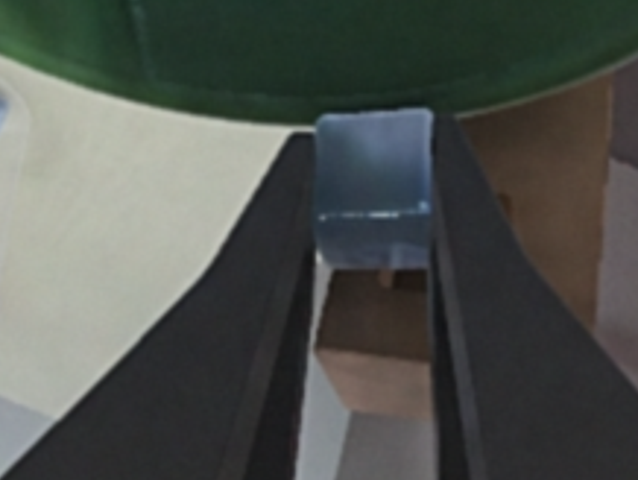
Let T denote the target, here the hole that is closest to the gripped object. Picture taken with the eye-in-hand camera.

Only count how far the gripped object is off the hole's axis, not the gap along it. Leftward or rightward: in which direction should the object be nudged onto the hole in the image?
Rightward

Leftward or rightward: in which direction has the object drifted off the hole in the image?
Leftward

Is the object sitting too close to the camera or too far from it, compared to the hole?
Too far

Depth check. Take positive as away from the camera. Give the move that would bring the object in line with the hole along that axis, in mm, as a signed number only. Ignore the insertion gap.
-1.1

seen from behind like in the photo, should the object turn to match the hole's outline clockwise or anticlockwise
clockwise
